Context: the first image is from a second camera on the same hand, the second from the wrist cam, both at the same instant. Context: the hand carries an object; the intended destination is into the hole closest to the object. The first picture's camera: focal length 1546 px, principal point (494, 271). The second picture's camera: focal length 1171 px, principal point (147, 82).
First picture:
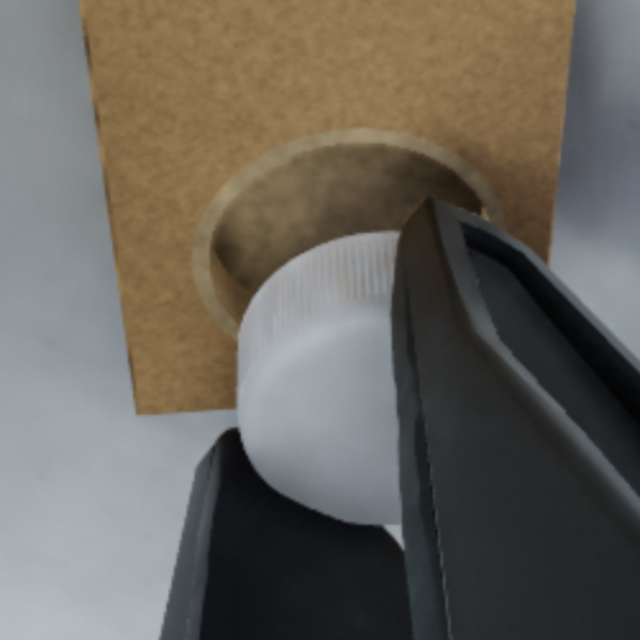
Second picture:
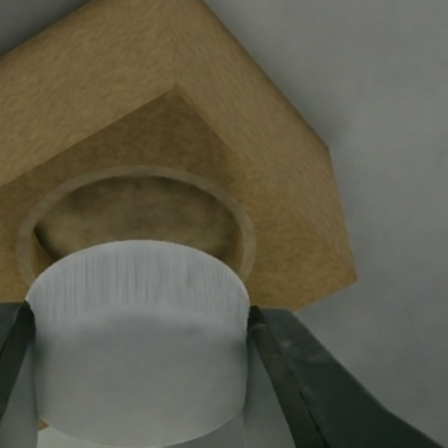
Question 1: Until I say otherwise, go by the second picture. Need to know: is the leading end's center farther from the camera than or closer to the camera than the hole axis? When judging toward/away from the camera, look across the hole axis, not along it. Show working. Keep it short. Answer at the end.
The second picture: leading end at (136, 311), hole at (136, 253)
The first picture: leading end at (385, 346), hole at (352, 258)
Let g be the gap along the axis, d the offset away from the second picture's camera, and s the offset to the right in the second picture
s ≈ -0.2 mm
In the second picture it looks 7.2 mm out along the axis: 0.73 g + 0.68 d = 7.2
In the first picture it looks 8.9 mm out along the axis: 0.64 g - 0.5 d + 0.58 s = 8.9
Solving: g = 12.2 mm, d = -2.5 mm
Final answer: closer

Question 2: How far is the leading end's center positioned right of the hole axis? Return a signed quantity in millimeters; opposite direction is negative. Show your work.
Leading end at (136, 311), hole at (136, 253)
Gap along the axis ≈ 12.1 mm
Pushed straight in, it lands at (134, 240)
Its miss has a component of 1.4 px left
Scale that way ≈ 7.48 px/mm
Offset = 1.4 / 7.48 = 0.2 mm
Final answer: -0.2

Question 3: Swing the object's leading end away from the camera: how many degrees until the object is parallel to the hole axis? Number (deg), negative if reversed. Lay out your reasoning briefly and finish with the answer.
If it were straight, the object would be seen about 50° from end-on
It's seen about 54° from end-on
Its back end leans 54 - 50 = 4° farther from the camera, so its leading end points closer to the camera
Final answer: 4
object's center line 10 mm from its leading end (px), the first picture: (390, 417)
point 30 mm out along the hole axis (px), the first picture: (383, 476)
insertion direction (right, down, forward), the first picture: [-0.16, -0.64, 0.75]
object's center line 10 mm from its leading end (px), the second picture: (138, 380)
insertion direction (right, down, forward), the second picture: [-0.03, -0.63, 0.78]
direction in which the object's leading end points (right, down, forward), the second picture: [-0.03, -0.68, 0.74]
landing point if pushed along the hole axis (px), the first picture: (373, 266)

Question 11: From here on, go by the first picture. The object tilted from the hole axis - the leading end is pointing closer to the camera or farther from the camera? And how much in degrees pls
farther, 2°

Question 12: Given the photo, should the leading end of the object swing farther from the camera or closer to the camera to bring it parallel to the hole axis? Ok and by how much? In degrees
closer, 2°
